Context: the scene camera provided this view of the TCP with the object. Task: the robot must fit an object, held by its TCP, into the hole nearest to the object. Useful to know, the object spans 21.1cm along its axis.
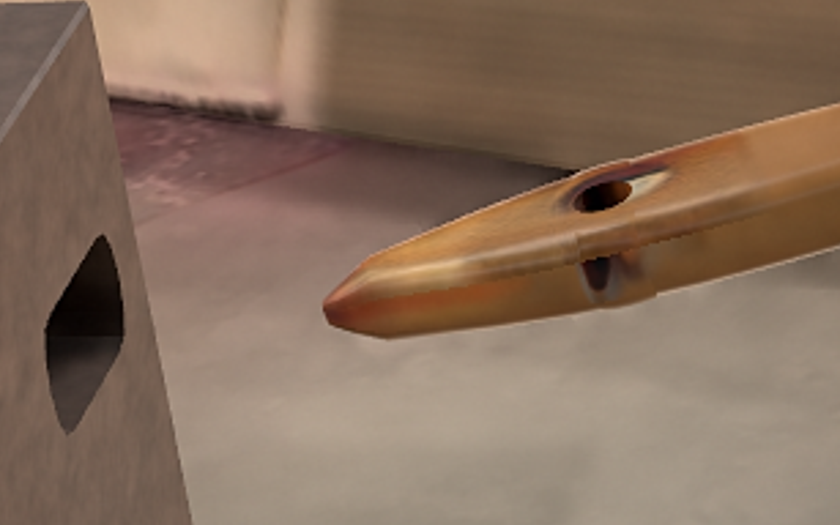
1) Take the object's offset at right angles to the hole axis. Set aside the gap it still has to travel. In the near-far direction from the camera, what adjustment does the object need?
Move it nearer the camera.
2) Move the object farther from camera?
No
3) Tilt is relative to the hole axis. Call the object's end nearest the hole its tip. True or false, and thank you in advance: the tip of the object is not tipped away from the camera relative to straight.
True
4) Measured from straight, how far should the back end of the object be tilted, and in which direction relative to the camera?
9°, toward the camera
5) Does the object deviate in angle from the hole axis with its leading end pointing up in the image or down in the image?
down
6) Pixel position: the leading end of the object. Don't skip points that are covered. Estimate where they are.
(325, 312)
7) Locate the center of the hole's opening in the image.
(85, 333)
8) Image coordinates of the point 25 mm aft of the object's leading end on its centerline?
(551, 251)
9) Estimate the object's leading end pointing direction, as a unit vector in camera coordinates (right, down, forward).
[-0.95, 0.26, 0.15]
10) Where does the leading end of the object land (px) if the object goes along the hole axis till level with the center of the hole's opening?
(96, 316)
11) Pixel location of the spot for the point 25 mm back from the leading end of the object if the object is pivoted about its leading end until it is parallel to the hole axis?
(552, 309)
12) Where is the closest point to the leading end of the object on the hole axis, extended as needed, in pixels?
(315, 330)
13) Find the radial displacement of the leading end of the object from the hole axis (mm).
4
